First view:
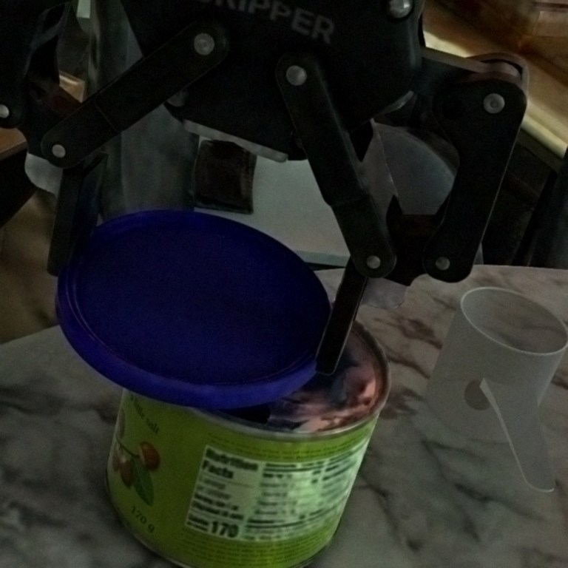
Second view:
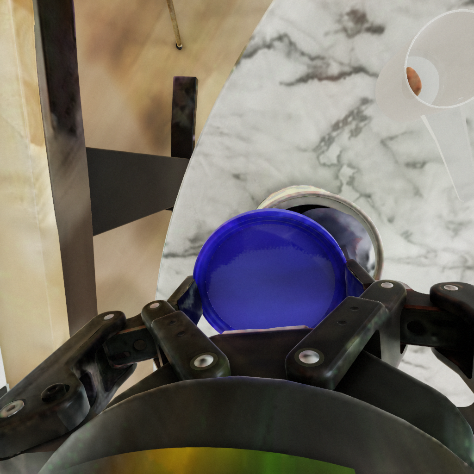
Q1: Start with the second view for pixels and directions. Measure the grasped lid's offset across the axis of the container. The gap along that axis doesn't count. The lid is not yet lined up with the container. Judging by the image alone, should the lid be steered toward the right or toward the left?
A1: Toward the right

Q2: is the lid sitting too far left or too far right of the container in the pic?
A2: too far left

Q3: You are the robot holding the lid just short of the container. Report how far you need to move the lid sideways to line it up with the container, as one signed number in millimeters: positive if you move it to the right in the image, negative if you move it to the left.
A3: +23.7 mm

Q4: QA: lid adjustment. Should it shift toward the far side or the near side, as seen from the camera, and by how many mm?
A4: Near side, 5.9 mm

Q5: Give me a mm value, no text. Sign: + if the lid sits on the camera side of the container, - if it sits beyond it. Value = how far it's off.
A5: -5.9

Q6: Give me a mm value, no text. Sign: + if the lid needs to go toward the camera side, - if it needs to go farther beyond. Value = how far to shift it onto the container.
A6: 5.9

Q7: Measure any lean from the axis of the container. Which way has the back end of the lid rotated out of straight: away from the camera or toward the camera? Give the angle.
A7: Away from the camera, 6°

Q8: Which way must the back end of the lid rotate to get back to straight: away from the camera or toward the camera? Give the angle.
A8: Toward the camera, 6°
